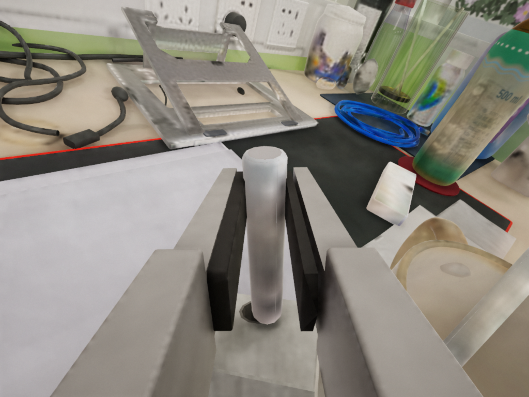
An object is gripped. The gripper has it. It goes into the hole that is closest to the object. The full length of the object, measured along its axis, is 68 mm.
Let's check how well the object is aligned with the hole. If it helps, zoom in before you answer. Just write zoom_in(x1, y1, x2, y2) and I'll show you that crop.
zoom_in(120, 190, 310, 380)
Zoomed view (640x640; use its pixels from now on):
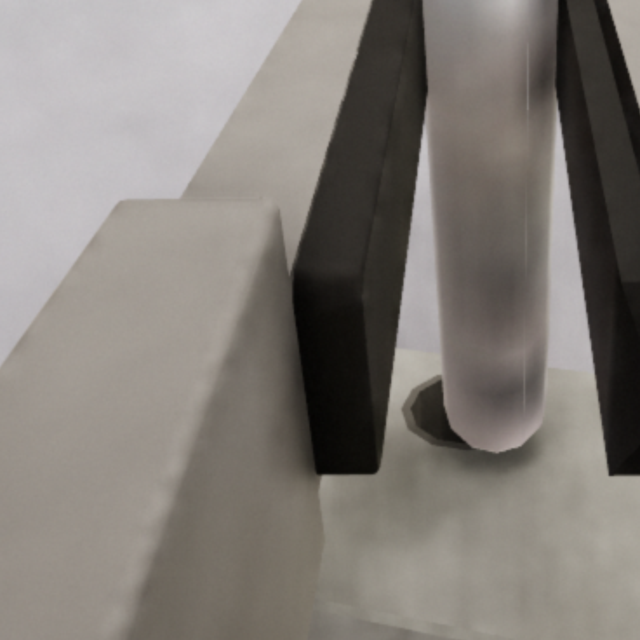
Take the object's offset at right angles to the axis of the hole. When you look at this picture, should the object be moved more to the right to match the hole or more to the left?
left
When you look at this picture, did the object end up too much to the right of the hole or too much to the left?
right
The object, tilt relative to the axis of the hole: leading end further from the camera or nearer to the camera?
Further
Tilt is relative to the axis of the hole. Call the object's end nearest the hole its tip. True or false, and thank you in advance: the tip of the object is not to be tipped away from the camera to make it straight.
True
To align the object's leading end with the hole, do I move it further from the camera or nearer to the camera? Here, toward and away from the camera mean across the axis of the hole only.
Further
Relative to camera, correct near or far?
Far
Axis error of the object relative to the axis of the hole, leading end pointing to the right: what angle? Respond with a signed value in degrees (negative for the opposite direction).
0.5
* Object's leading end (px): [495, 410]
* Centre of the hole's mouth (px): [468, 407]
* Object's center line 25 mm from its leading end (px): [493, 260]
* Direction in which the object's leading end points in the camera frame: [0.01, 0.84, 0.54]
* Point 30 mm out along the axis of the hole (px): [464, 183]
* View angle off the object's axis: 34.5°
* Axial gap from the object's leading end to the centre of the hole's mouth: 5.0 mm
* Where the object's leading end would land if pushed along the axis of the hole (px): [495, 448]
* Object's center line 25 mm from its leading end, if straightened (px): [493, 209]
